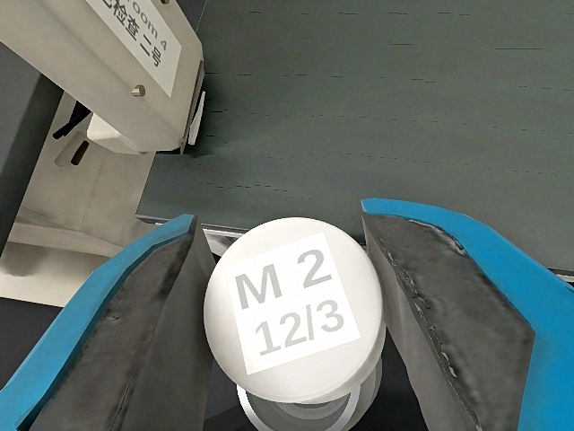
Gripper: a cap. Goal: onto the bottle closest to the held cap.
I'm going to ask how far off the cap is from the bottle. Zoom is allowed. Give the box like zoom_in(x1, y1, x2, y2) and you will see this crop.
zoom_in(170, 111, 490, 431)
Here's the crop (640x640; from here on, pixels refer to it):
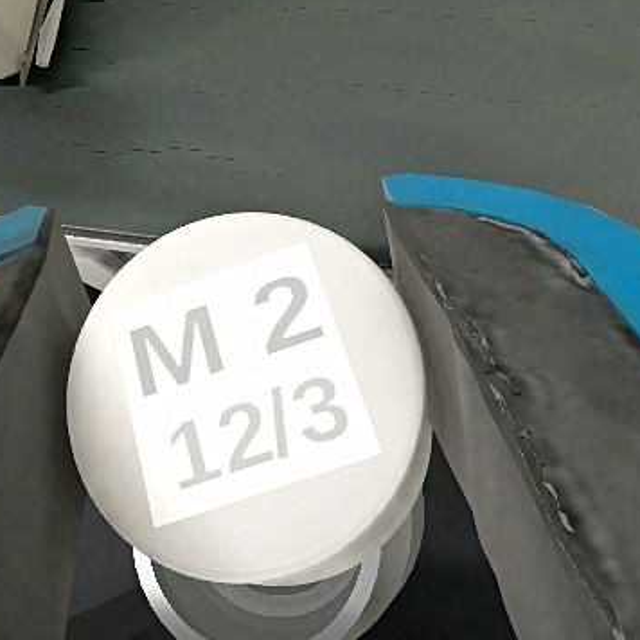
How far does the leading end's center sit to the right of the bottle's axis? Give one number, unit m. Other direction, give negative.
+0.0043
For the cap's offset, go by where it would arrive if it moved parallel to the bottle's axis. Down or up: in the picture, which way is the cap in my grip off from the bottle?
up
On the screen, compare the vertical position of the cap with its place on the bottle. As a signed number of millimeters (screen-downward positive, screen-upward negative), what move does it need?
+14.5 mm
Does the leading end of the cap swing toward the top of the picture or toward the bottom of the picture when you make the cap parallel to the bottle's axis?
up
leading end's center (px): (277, 418)
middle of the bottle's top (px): (252, 528)
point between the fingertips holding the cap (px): (240, 260)
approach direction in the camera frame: [0.19, 0.31, 0.93]
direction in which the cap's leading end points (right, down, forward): [0.22, 0.42, 0.88]
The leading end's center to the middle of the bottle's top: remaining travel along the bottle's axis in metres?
Hard to tell when looking along the axis: roughly 0.0000 to 0.0080 m. A side view would settle it.
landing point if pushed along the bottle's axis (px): (281, 419)
